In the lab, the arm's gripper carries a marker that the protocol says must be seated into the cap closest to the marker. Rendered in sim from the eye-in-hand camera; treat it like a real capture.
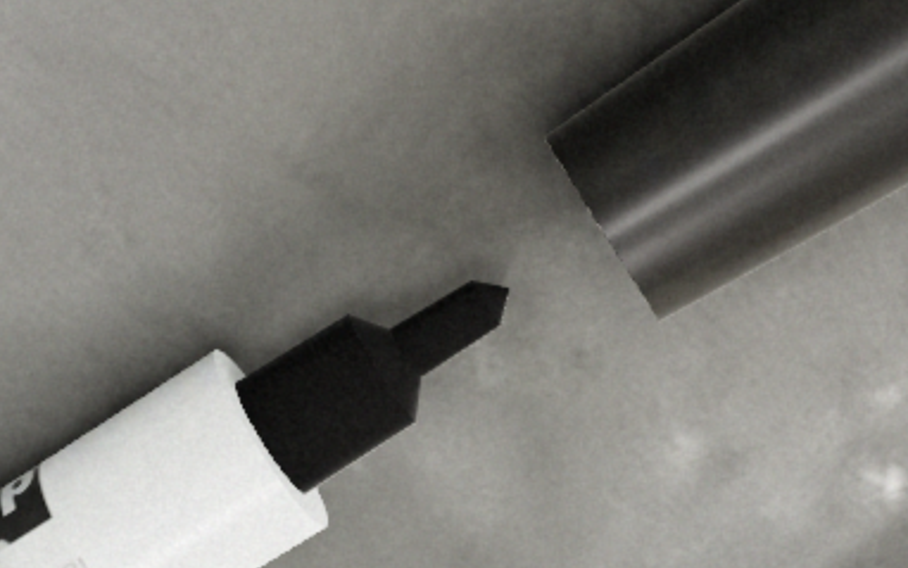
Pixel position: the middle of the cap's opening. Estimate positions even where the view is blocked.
(601, 229)
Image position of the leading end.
(509, 288)
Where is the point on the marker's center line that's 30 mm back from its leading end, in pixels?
(172, 500)
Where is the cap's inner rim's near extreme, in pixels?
(601, 229)
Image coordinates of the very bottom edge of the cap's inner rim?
(640, 291)
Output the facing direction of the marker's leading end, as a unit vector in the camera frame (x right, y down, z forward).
[0.82, -0.52, -0.21]
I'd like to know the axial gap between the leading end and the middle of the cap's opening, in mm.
7.8 mm
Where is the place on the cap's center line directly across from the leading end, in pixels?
(509, 286)
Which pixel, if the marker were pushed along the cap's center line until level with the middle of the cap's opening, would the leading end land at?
(602, 230)
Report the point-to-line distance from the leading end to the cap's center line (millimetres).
1.7 mm
